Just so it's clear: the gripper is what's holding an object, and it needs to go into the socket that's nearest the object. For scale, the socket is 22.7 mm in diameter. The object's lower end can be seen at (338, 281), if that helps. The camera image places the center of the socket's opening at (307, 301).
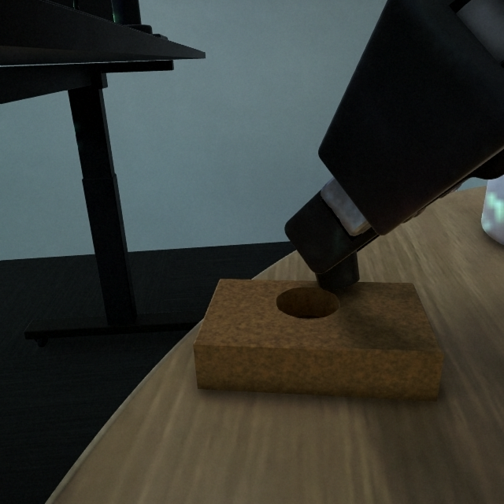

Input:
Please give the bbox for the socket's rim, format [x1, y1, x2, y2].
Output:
[276, 287, 340, 318]
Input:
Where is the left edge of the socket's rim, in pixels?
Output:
(275, 300)
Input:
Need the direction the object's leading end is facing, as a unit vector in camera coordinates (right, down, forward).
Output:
[0.23, 0.94, 0.24]
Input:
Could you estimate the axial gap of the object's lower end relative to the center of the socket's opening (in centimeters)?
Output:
0.31 cm
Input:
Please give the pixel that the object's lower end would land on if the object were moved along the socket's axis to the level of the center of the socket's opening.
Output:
(338, 289)
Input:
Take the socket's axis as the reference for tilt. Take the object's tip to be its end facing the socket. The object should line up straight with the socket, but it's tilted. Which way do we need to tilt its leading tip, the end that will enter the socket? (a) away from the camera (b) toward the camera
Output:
a
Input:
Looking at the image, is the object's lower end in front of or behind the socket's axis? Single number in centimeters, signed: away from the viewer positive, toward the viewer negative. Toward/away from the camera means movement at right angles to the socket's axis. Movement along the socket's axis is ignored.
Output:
1.07
